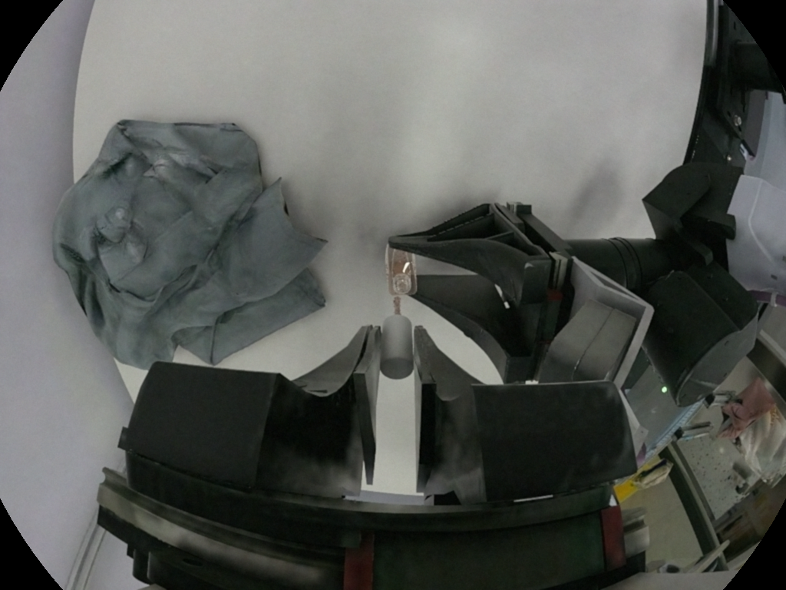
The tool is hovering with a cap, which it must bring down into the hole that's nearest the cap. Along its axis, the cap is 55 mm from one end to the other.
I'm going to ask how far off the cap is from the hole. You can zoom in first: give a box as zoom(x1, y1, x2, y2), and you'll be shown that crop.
zoom(350, 260, 450, 360)
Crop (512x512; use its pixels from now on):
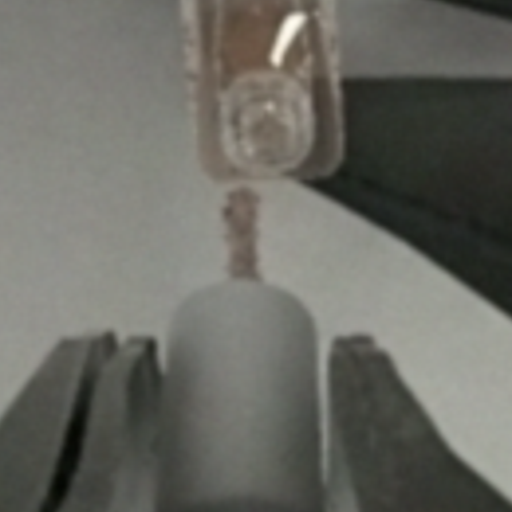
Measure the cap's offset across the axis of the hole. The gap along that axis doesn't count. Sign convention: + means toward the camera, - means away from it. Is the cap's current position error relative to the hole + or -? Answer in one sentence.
The error is +.
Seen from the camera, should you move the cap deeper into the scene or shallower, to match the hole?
Deeper
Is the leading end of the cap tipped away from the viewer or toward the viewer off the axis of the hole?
toward
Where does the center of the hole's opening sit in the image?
(267, 140)
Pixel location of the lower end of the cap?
(242, 197)
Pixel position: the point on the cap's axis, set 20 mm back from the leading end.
(241, 309)
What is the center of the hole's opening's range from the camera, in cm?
19.2 cm
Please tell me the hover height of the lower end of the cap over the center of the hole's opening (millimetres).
21.0 mm
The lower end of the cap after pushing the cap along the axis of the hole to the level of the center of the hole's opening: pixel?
(242, 111)
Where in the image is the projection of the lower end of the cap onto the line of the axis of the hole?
(270, 228)
